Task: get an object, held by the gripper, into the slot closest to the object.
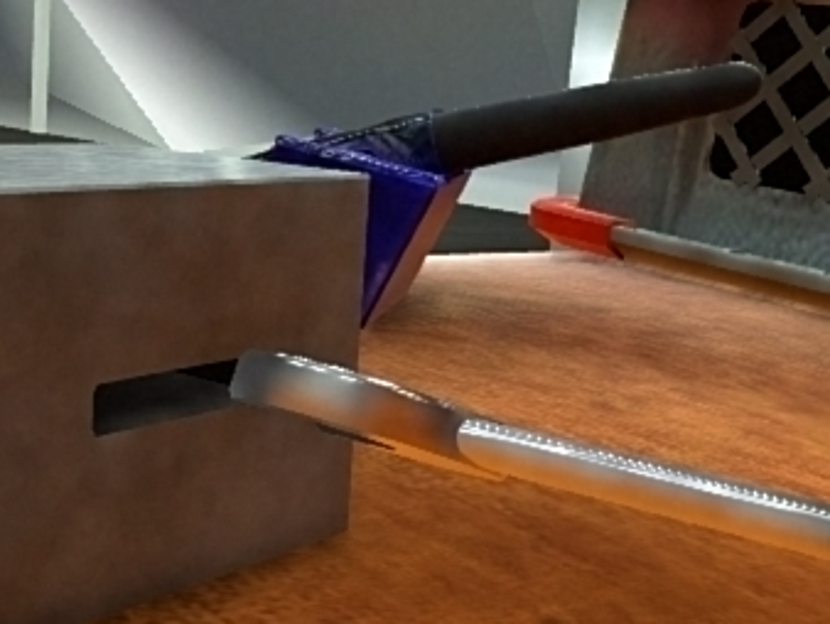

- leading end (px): (274, 390)

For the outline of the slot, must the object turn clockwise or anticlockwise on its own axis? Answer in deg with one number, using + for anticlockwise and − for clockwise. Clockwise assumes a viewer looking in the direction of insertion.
22

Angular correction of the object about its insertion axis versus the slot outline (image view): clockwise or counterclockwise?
counterclockwise
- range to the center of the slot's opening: 16.2 cm
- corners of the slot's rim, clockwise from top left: (93, 384), (281, 350), (278, 396), (91, 438)
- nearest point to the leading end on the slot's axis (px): (288, 415)

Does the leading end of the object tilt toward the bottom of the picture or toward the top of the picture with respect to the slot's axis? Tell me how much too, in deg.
0 degrees
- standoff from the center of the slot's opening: 13.9 mm
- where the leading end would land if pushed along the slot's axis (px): (178, 366)

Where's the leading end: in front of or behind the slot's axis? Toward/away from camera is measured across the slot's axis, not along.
in front

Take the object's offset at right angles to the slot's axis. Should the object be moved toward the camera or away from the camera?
away from the camera

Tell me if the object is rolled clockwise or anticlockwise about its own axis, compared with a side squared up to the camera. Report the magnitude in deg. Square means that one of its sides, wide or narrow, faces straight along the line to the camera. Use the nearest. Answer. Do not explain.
clockwise, 4 degrees
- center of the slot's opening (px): (193, 391)
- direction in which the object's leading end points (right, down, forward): [-0.79, -0.16, 0.59]
